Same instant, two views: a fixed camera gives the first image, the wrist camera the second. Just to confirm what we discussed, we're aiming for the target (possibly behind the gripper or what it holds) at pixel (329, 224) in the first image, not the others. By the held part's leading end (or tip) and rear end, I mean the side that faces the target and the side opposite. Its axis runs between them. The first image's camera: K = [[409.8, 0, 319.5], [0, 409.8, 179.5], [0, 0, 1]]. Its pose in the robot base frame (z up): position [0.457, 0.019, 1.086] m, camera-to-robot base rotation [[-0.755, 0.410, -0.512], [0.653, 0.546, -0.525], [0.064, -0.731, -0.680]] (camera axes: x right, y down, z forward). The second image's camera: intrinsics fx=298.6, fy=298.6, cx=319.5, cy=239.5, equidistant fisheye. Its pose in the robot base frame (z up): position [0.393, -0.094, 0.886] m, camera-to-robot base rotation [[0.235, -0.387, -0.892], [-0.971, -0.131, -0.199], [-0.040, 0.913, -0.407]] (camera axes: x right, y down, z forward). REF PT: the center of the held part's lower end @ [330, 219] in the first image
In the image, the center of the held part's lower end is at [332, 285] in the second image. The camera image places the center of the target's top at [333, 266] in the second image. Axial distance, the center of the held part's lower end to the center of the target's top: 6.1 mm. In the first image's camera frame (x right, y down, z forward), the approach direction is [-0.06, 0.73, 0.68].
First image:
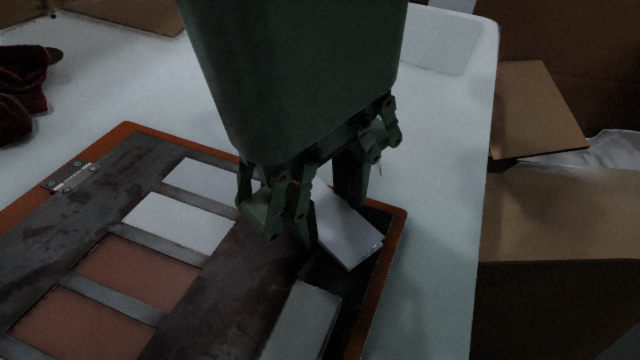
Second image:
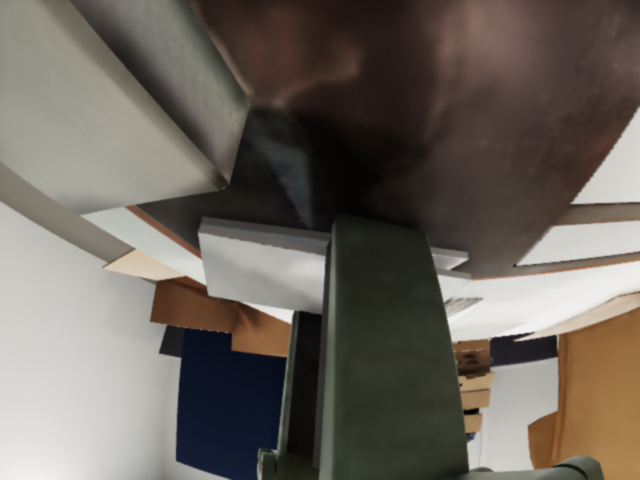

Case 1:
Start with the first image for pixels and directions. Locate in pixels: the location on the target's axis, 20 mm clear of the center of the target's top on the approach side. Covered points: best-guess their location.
[332, 205]
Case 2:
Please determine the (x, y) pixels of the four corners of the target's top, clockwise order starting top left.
[279, 205], [314, 185], [384, 243], [348, 270]
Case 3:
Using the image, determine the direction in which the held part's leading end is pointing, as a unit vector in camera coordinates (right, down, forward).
[0.07, 0.59, 0.81]
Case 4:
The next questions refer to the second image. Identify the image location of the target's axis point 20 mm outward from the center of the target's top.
[331, 332]
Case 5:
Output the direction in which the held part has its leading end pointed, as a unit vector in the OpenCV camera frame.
[0.04, -0.80, 0.60]
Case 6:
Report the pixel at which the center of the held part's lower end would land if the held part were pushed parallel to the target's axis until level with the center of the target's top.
[332, 265]
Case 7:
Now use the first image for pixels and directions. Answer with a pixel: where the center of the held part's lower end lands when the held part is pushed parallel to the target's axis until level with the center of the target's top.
[329, 224]
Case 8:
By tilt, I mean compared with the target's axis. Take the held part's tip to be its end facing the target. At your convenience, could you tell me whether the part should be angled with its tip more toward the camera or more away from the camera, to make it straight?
Toward
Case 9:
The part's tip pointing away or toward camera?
away
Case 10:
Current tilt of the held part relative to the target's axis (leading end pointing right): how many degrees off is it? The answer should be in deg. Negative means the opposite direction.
+6
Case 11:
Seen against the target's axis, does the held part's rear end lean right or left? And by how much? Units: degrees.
Left, 6 degrees
